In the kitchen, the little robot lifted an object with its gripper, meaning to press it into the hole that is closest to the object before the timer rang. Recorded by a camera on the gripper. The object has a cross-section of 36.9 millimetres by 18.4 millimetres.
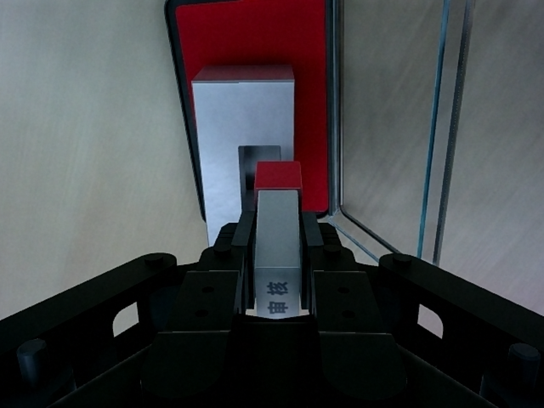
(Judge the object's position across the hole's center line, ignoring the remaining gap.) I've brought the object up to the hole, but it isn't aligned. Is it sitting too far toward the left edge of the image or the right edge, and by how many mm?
The right edge, 8.6 mm
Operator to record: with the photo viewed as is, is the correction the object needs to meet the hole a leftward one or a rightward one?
Leftward
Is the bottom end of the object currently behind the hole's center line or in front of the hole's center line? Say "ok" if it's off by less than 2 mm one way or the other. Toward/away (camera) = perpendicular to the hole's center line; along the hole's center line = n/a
ok
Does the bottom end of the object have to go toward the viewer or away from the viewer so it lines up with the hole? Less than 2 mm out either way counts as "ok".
ok
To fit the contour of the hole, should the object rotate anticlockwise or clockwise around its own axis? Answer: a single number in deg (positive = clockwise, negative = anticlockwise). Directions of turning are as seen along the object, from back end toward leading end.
0.0
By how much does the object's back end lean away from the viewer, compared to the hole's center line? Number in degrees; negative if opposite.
5.9
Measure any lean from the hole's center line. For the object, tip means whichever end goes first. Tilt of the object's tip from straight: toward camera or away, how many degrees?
Toward, 5.9°
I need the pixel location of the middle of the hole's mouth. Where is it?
[260, 183]
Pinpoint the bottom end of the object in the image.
[278, 197]
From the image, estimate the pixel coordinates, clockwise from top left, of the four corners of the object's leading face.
[256, 161], [300, 160], [298, 230], [259, 230]
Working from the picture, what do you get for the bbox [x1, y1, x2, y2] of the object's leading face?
[256, 160, 300, 230]
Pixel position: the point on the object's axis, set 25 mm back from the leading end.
[278, 231]
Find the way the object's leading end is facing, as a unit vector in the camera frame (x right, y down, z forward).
[0.02, -0.55, 0.83]
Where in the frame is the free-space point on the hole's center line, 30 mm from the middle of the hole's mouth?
[258, 214]
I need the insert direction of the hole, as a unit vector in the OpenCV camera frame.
[0.01, -0.47, 0.88]
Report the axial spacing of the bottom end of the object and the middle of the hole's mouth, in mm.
14.2 mm
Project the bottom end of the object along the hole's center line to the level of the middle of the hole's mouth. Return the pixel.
[278, 184]
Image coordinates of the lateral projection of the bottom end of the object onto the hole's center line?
[259, 196]
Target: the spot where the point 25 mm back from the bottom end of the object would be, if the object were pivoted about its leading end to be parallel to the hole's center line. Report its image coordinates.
[279, 226]
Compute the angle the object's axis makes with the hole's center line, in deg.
5.9°
